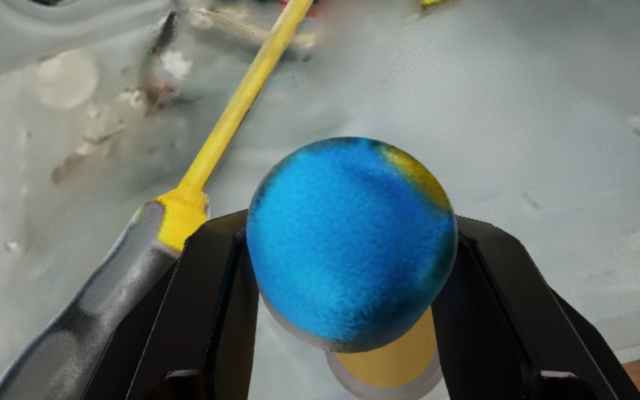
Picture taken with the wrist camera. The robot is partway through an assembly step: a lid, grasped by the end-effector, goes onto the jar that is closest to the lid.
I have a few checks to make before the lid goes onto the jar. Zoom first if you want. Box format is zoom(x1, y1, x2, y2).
zoom(140, 10, 530, 400)
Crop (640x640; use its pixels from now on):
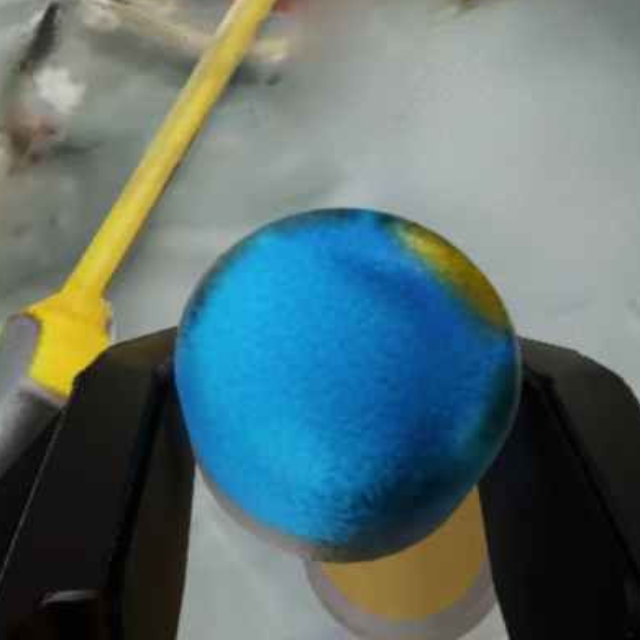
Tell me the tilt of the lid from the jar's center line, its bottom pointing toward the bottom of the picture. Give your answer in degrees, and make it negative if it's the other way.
8
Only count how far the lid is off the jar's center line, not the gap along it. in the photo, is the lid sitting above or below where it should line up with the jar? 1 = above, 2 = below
1
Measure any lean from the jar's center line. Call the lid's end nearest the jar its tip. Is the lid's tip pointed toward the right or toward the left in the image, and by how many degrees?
Toward the left, 11°
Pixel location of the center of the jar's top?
(399, 526)
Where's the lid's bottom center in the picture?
(336, 415)
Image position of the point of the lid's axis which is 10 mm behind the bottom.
(343, 379)
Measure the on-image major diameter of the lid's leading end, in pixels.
294
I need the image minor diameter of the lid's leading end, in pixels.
274
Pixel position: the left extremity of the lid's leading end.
(190, 410)
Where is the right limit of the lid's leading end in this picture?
(482, 419)
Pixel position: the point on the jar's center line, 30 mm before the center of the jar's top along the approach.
(385, 497)
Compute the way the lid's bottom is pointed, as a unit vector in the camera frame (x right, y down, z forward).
[-0.02, 0.48, 0.88]
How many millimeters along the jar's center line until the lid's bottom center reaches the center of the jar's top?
Can't tell exactly when looking along the axis: probably 14 to 27 mm. A side view would settle it.
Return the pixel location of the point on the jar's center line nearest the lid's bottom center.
(390, 508)
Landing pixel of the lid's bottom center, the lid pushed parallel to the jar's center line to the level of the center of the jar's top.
(354, 448)
